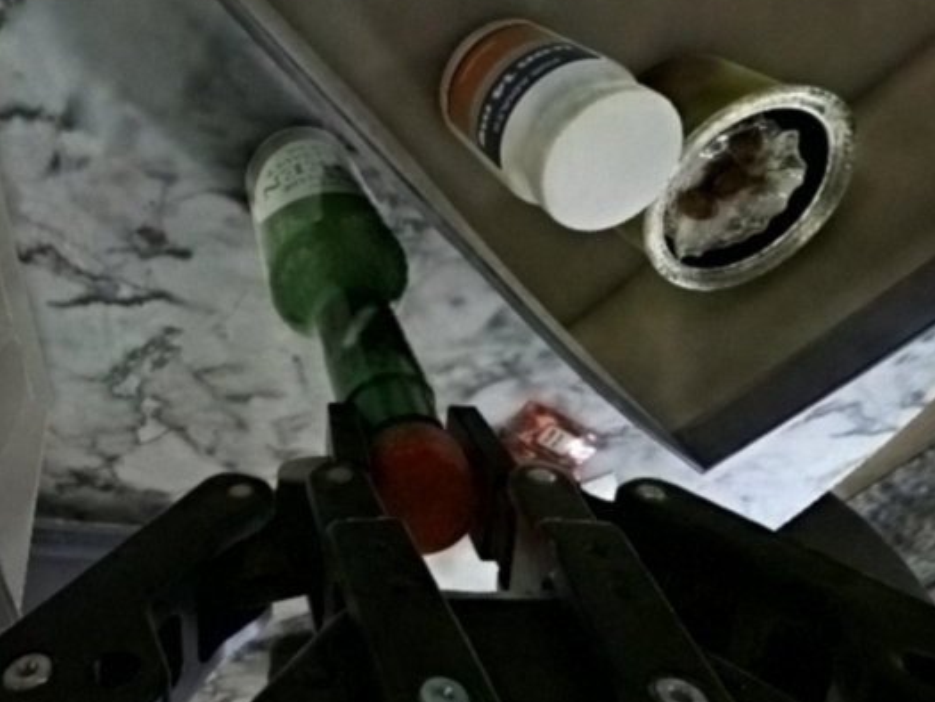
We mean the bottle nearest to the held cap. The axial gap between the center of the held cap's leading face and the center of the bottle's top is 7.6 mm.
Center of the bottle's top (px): [402, 448]
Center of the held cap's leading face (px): [410, 471]
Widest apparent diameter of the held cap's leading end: 110 px
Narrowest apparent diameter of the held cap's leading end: 97 px
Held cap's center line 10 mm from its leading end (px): [418, 493]
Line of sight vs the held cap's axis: 30.6 deg
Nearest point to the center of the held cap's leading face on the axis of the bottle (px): [411, 471]
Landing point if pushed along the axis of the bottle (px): [401, 448]

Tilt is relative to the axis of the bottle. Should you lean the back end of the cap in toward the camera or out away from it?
away

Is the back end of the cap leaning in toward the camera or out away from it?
toward
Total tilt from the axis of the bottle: 19.5 deg
